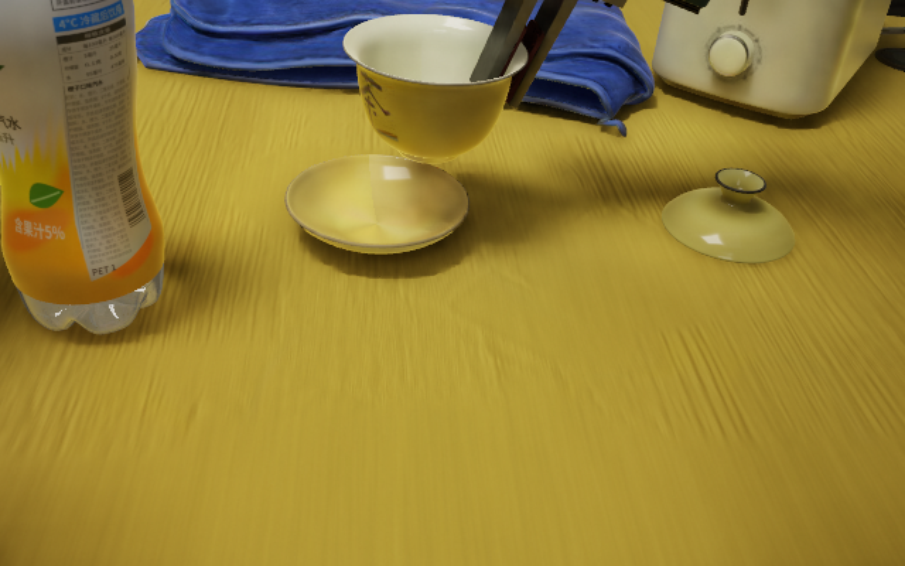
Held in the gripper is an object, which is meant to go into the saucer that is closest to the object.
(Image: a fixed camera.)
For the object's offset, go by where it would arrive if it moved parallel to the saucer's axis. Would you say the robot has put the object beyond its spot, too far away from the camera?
Yes

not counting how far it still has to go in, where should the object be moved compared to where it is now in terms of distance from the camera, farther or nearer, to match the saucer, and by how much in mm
nearer, 11.1 mm

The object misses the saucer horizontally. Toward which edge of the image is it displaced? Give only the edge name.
right

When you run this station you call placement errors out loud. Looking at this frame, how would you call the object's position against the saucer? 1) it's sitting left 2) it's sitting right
2

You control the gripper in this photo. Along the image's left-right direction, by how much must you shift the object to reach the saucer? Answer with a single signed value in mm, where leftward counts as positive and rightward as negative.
+25.3 mm
